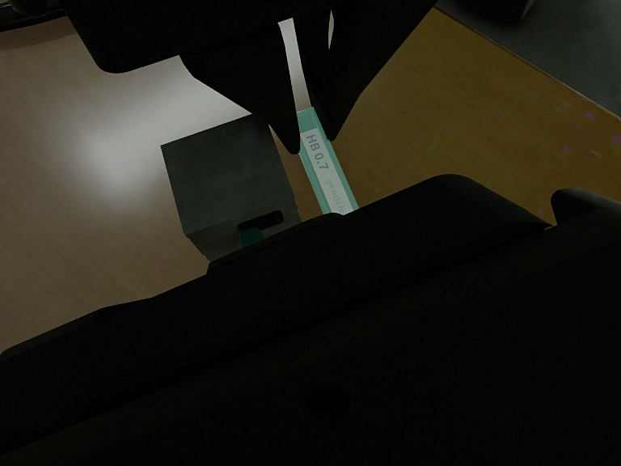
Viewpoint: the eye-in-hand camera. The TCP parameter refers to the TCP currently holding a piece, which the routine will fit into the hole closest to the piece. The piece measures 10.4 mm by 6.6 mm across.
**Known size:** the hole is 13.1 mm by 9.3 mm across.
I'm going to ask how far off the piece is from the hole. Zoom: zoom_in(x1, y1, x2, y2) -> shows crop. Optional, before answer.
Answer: zoom_in(160, 170, 310, 320)
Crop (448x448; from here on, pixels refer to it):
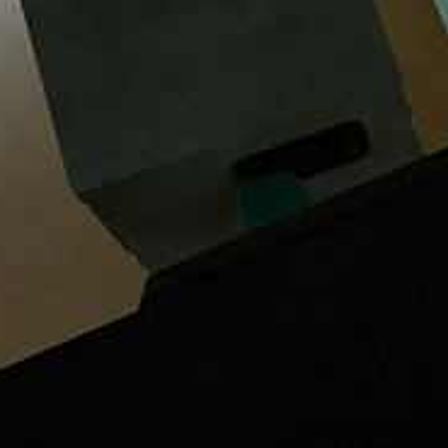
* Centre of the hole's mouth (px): (301, 159)
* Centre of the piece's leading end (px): (265, 180)
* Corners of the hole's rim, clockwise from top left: (223, 164), (360, 116), (374, 154), (245, 200)
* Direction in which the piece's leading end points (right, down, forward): [-0.32, -0.87, 0.38]
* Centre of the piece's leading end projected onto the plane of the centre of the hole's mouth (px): (264, 177)

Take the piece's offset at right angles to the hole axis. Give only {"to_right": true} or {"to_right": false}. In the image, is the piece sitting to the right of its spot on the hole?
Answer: {"to_right": false}

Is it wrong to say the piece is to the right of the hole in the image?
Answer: Yes

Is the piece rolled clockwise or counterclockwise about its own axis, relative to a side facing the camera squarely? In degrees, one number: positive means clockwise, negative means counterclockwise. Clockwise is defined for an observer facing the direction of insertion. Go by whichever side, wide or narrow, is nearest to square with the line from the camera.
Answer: 10

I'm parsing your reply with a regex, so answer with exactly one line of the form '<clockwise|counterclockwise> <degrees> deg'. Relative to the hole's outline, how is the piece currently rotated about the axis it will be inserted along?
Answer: clockwise 15 deg

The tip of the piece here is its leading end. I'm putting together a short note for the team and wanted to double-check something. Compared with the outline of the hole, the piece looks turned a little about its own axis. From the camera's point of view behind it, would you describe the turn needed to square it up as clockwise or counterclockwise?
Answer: Counterclockwise
